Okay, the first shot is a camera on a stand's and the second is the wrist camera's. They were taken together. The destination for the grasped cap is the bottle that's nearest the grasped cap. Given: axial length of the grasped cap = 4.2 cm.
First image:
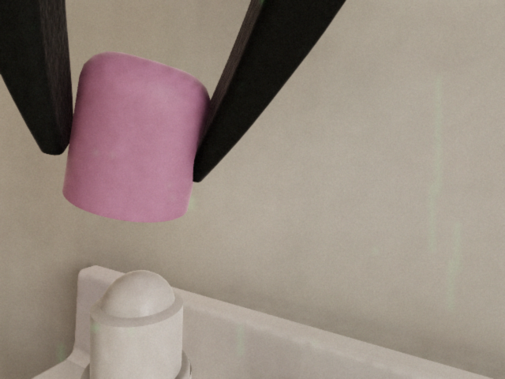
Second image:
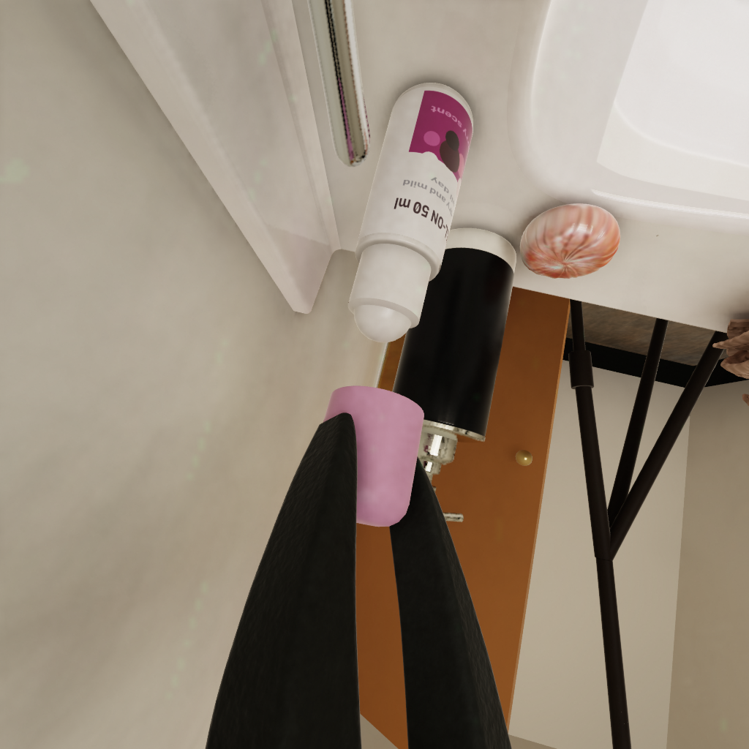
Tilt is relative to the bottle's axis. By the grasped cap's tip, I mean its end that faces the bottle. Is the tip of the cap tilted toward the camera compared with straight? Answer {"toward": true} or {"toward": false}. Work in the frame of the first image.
{"toward": false}
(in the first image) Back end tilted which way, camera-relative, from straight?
Toward the camera.
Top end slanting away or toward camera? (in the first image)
toward
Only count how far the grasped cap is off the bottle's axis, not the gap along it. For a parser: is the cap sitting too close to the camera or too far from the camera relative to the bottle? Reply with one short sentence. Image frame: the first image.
It is too close to the camera.
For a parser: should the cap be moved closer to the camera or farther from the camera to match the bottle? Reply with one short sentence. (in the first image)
It should be moved farther from the camera.
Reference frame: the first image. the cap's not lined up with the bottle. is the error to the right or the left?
to the left
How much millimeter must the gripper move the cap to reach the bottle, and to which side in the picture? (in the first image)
3 mm to the right
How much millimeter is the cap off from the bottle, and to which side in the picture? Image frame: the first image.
3 mm to the left
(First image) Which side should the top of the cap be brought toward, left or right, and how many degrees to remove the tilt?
Left, 9°
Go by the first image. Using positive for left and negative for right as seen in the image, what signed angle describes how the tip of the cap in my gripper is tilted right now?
9°
